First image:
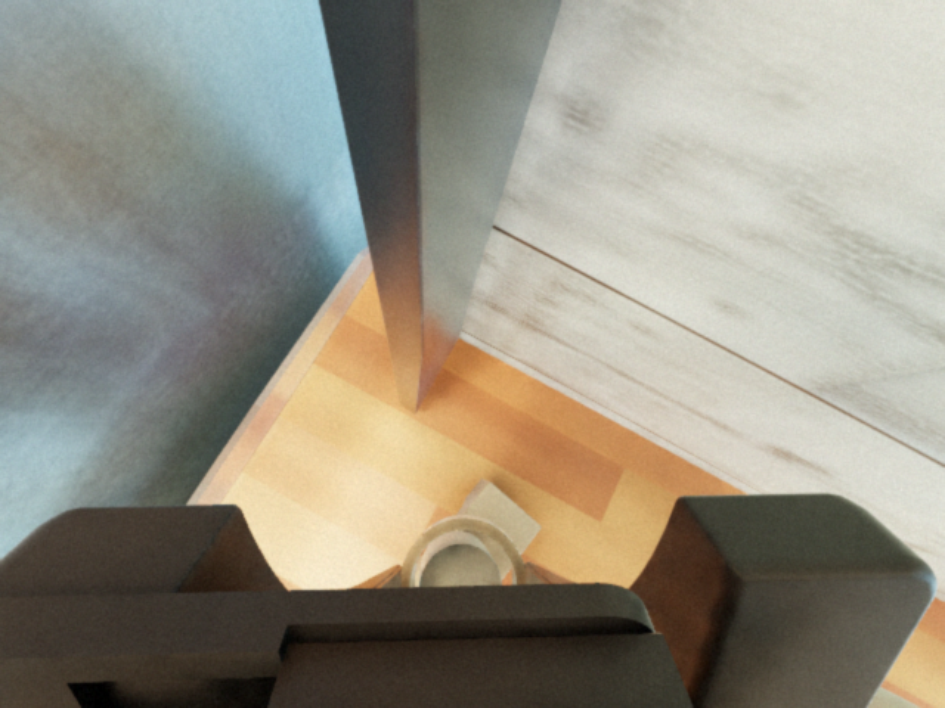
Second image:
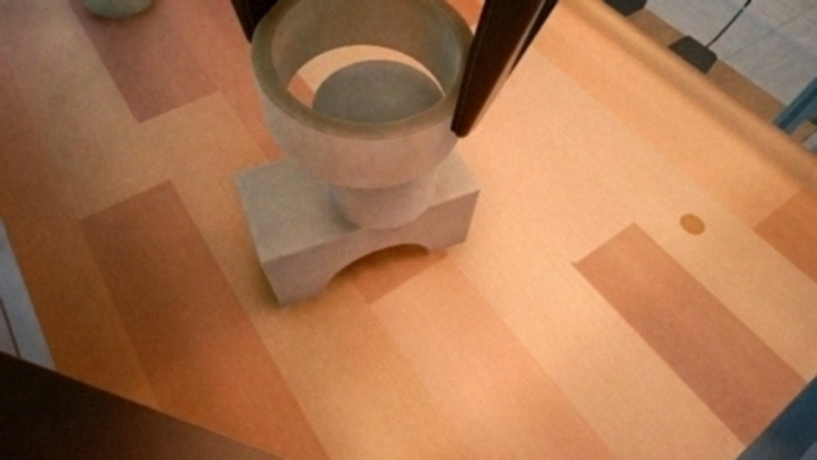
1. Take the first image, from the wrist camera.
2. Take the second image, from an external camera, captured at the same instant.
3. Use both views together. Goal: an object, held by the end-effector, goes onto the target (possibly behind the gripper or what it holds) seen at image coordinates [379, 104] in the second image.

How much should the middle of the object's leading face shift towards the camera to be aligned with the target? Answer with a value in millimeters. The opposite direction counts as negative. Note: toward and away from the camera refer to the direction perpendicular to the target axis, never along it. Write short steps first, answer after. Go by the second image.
The second image: leading end at (366, 104), target at (379, 104)
The first image: leading end at (463, 576), target at (461, 588)
Let g be the gap along the axis, d the offset away from the second image's camera, and s the offset to the right in the second image
s ≈ -2.7 mm
In the second image it looks -0.2 mm out along the axis: 0.71 g + 0.7 d + 0.01 s = -0.2
In the first image it looks -3.1 mm out along the axis: 0.27 g + 0.93 d + 0.24 s = -3.1
Solving: g = 3.3 mm, d = -3.6 mm
So: -3.6
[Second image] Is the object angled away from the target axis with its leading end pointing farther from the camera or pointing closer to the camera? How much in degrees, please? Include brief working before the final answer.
Leading end at (366, 104)
10 mm back along its center line: (367, 68)
If it were straight, that would be at (364, 65)
The difference has a component of 2.9 px closer to the camera
At about 3.71 px/mm, that's 2.9 / 3.71 = 0.8 mm
Its back end leans asin(0.8 / 10) = 5° that way, so its leading end points farther from the camera
So: Farther, 5°
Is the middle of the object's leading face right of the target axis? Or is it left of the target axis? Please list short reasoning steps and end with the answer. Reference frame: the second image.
Leading end at (366, 104), target at (379, 104)
Gap along the axis ≈ 3.4 mm
Pushed straight on, it lands at (367, 116)
Its miss has a component of 12.9 px left
Scale that way ≈ 4.73 px/mm
Offset = 12.9 / 4.73 = 2.7 mm
So: Left
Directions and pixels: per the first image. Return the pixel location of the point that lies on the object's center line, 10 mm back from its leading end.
(463, 583)
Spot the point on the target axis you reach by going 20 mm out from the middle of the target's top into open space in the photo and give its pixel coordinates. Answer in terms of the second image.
(378, 21)
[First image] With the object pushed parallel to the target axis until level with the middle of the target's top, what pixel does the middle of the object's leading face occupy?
(462, 574)
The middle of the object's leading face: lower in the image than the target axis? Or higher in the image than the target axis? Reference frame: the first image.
Higher
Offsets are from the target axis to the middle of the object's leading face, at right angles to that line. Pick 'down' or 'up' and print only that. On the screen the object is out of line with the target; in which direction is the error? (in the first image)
up
